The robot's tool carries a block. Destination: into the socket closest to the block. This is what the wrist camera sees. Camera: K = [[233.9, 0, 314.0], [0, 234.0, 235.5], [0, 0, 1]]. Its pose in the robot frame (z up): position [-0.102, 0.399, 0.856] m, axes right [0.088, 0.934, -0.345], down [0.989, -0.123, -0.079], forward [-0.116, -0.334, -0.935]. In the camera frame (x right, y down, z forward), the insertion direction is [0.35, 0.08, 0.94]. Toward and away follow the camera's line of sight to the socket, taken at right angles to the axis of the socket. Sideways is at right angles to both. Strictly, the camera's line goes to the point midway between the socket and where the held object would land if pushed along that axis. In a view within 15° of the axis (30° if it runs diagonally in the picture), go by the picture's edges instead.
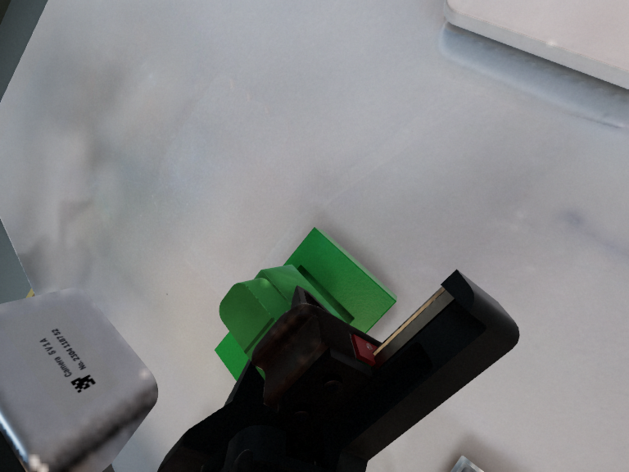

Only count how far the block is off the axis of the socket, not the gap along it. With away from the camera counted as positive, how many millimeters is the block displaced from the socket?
-4.0 mm

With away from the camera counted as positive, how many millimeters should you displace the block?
4.0 mm

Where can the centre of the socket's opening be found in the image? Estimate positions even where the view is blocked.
(314, 303)

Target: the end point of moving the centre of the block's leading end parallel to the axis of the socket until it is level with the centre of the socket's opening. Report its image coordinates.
(318, 301)

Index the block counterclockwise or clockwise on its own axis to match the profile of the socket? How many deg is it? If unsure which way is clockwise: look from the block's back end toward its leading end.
1° counterclockwise

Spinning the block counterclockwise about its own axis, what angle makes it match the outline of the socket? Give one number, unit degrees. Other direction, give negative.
1

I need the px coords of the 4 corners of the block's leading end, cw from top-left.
(291, 263), (351, 326), (323, 355), (269, 291)

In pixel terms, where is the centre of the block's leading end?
(307, 308)

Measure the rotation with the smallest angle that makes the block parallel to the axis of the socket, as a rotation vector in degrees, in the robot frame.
[-4, -3, 0]

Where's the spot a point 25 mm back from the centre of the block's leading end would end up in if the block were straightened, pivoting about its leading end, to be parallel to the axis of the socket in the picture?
(292, 316)

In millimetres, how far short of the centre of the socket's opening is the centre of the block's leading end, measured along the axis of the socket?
25.7 mm

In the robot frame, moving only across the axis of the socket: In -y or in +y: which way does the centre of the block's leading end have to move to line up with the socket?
-y

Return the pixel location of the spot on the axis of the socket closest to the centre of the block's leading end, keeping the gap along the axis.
(302, 310)

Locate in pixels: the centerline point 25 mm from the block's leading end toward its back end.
(289, 317)

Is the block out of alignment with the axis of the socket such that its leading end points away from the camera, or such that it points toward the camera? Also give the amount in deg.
5° toward
